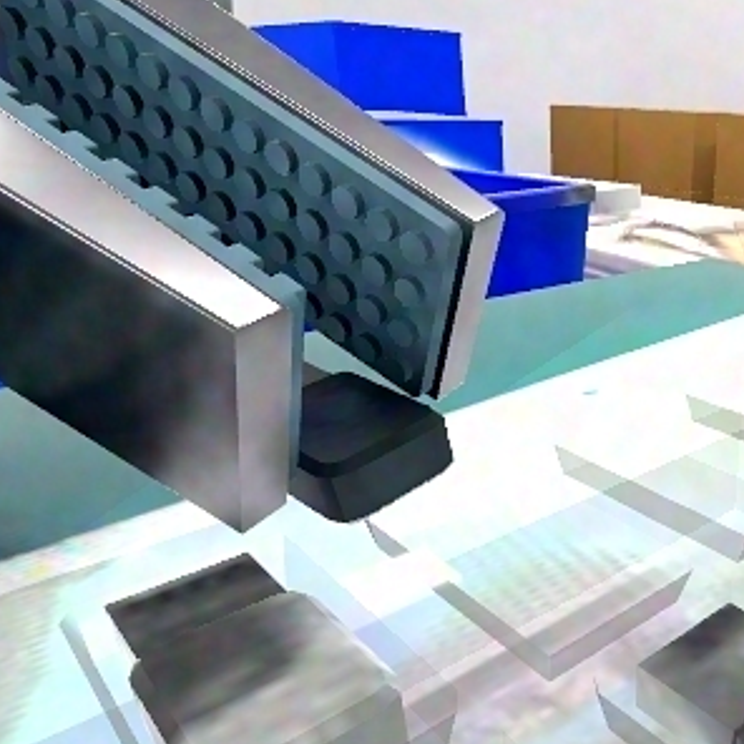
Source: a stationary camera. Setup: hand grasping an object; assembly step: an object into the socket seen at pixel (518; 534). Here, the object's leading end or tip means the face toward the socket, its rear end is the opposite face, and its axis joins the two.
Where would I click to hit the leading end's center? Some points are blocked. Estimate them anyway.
[330, 456]
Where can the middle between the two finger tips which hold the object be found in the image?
[348, 343]
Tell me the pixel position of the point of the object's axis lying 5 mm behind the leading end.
[317, 417]
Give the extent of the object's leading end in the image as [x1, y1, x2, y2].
[218, 402, 451, 529]
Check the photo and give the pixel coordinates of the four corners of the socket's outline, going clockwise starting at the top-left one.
[352, 507], [498, 456], [700, 564], [549, 655]
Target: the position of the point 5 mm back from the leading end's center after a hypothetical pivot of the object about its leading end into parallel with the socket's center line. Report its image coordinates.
[323, 414]
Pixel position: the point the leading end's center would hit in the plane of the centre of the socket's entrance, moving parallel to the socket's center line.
[337, 499]
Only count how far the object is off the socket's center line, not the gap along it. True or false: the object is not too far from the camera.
False
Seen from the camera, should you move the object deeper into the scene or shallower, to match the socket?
Shallower
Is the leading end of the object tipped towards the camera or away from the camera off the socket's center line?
away
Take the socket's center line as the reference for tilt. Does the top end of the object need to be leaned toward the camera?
No
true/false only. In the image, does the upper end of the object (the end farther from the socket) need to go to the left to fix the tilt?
false
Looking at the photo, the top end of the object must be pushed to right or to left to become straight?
right
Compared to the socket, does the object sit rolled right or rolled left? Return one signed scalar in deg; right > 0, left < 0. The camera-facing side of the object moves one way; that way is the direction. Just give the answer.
+5
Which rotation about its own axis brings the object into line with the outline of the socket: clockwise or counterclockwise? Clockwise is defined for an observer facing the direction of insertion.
clockwise
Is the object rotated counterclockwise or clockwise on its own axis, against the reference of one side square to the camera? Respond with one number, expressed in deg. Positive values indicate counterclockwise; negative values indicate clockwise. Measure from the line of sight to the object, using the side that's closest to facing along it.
+23
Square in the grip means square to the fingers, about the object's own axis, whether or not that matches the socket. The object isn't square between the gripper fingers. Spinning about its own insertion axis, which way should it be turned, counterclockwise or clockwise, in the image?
counterclockwise
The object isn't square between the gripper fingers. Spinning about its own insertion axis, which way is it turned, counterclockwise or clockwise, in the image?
clockwise
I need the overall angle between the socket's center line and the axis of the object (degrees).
9°
